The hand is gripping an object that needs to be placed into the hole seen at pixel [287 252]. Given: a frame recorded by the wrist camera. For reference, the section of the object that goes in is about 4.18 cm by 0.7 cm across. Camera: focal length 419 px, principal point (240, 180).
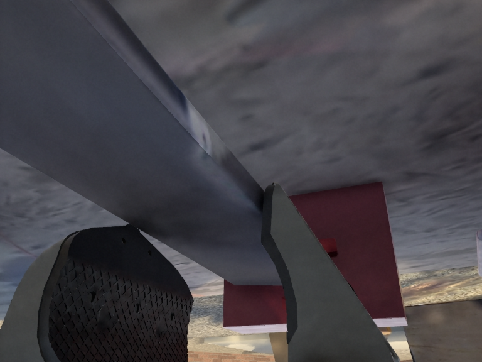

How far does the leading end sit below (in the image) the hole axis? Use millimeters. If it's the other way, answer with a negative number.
11.8

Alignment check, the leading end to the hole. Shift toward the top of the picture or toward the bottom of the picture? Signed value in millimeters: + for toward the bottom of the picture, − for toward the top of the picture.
-11.8

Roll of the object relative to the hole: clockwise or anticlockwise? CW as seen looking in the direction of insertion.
Clockwise

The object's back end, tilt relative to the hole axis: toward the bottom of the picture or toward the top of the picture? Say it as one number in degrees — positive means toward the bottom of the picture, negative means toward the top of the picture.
0
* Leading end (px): (279, 278)
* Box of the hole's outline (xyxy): [242, 237, 337, 266]
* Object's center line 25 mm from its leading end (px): (260, 262)
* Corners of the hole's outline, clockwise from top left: (242, 248), (335, 237), (337, 256), (242, 266)
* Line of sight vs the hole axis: 23°
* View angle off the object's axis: 22°
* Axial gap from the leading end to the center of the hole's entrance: 3.0 mm
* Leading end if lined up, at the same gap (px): (286, 250)
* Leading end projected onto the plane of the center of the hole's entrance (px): (282, 279)
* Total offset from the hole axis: 12.2 mm
